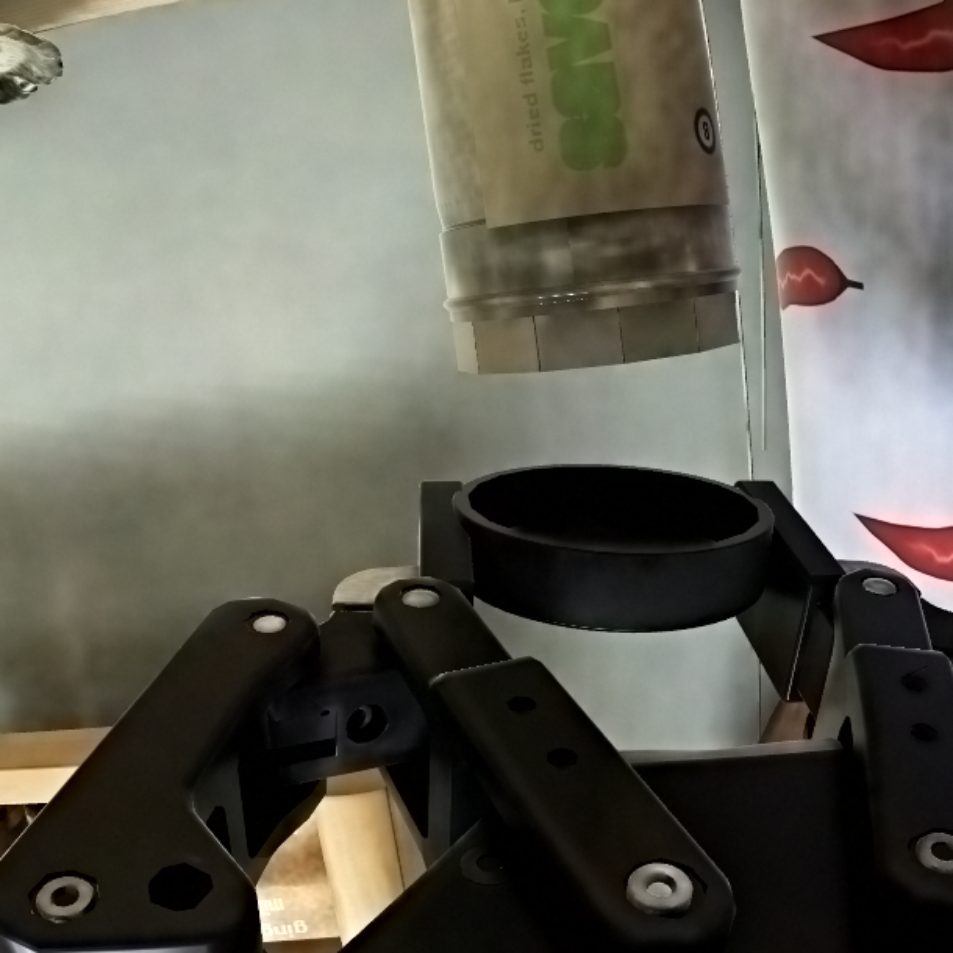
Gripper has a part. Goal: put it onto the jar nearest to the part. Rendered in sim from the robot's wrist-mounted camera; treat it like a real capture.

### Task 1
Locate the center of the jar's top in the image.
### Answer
x=600, y=352

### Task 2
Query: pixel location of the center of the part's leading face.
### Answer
x=614, y=501

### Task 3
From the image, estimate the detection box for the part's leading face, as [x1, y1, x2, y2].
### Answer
[453, 463, 773, 553]

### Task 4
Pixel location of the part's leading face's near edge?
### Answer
x=617, y=553

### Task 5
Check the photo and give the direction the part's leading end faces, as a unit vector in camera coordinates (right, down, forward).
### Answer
[0.02, -0.98, -0.22]

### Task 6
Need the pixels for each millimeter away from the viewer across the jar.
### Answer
0.5

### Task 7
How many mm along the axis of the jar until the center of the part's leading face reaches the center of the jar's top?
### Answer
23 mm

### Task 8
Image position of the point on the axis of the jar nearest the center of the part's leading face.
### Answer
x=616, y=498

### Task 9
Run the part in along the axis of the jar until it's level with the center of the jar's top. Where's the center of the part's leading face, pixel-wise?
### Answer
x=598, y=354

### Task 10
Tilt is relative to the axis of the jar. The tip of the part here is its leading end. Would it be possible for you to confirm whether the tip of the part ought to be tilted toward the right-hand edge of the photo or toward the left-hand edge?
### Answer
It ought to be tilted toward the left-hand edge.

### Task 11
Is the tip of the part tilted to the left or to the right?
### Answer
The tip is tilted to the right.

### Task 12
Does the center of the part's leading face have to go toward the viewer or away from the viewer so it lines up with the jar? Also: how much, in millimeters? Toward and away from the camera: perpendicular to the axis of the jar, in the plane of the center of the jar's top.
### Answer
Can't tell exactly from this view: probably between 7 mm toward and 6 mm away. A closer look or another angle would help.

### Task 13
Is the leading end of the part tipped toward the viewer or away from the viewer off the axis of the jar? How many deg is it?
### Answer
3 degrees toward

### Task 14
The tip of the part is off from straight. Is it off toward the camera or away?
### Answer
toward
